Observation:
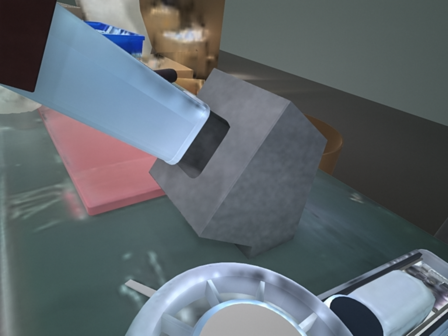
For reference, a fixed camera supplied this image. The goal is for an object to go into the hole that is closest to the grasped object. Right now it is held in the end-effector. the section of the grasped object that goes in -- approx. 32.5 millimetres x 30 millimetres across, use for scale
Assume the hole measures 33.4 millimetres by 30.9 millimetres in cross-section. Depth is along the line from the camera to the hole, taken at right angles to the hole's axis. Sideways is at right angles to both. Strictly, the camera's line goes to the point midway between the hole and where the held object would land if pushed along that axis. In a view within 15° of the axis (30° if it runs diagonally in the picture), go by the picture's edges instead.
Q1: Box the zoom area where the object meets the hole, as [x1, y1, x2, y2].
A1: [20, 0, 280, 260]
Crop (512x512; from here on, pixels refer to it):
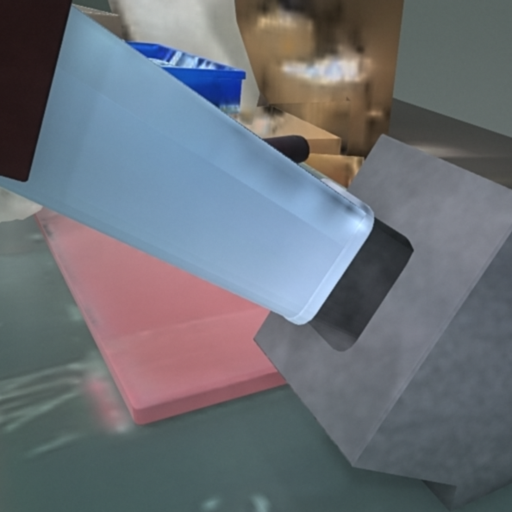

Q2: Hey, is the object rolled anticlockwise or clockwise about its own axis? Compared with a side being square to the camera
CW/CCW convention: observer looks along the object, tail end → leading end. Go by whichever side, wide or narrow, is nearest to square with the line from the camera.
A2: Clockwise

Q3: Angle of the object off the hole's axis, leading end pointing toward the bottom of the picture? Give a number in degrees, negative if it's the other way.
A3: 1

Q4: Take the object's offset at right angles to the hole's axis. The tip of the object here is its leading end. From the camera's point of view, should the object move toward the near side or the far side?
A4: Toward the near side.

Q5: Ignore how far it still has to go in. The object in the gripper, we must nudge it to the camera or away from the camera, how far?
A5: To the camera, 1.5 mm.

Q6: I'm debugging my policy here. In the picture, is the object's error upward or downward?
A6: Upward

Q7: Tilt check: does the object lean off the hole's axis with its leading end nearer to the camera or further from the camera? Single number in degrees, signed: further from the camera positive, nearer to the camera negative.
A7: -4

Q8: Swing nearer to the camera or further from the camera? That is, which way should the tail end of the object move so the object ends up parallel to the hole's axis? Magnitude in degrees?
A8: 4 deg nearer

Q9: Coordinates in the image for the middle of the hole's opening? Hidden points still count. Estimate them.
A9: (349, 277)

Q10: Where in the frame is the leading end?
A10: (317, 252)

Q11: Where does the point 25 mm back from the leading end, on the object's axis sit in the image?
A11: (230, 201)

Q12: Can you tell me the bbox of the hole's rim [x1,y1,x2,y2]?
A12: [290, 204, 419, 360]

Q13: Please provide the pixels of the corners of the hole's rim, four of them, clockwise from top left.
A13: (354, 204), (419, 245), (344, 360), (290, 304)

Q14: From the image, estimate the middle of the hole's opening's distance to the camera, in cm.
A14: 14.5 cm

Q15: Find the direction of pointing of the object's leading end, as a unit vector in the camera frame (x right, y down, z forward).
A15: [0.65, 0.35, 0.67]

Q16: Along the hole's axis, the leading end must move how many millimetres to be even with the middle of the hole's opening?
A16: 11.4 mm

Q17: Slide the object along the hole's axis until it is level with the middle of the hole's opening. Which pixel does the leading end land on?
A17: (349, 269)

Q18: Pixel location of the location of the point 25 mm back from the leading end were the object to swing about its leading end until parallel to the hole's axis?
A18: (232, 204)

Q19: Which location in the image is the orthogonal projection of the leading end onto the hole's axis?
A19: (317, 260)
